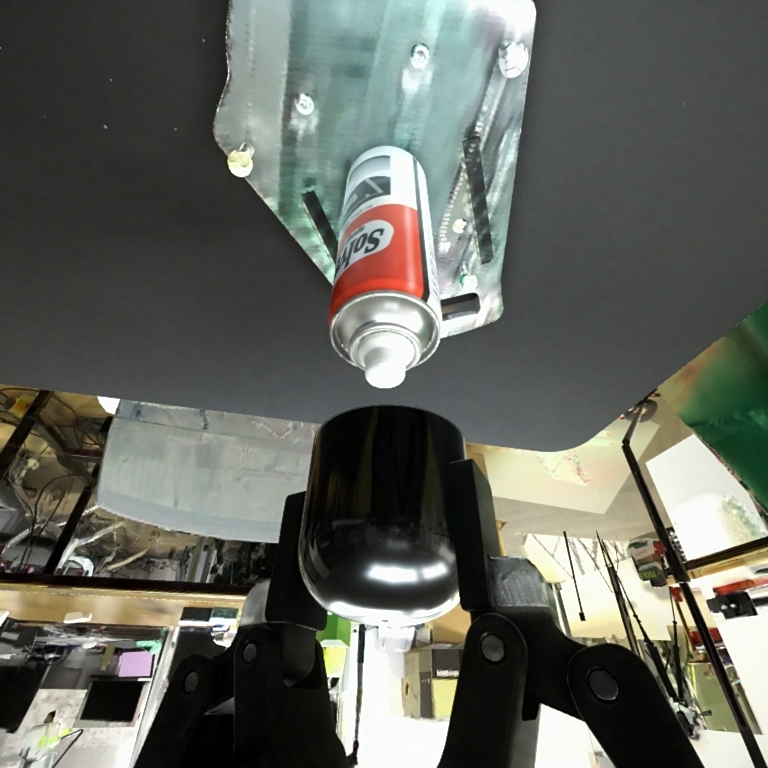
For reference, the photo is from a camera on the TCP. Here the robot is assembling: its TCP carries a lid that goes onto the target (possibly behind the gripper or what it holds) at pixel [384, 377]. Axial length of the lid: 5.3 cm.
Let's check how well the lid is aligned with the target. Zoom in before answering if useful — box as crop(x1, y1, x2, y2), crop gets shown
crop(250, 310, 600, 660)
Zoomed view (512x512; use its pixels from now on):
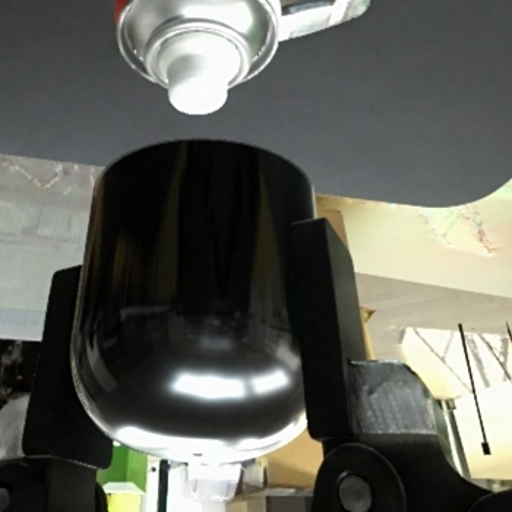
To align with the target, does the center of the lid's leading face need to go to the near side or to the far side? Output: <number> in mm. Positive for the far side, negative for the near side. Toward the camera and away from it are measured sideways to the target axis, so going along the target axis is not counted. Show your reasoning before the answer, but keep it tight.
Leading end at (203, 202), target at (197, 98)
Gap along the axis ≈ 35.7 mm
Pushed straight on, it lands at (203, 88)
Its miss has a component of 10.1 px to the near side
Scale that way ≈ 2.25 px/mm
Offset = 10.1 / 2.25 = 4.5 mm
So: 4.5
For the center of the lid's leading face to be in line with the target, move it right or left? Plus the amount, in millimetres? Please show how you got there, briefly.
Leading end at (203, 202), target at (197, 98)
Gap along the axis ≈ 35.7 mm
Pushed straight on, it lands at (203, 88)
Its miss has a component of 6.6 px right
Scale that way ≈ 3.55 px/mm
Offset = 6.6 / 3.55 = 1.9 mm
So: 1.9 mm left
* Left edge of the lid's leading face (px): (94, 199)
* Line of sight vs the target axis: 51°
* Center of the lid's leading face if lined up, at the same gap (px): (196, 211)
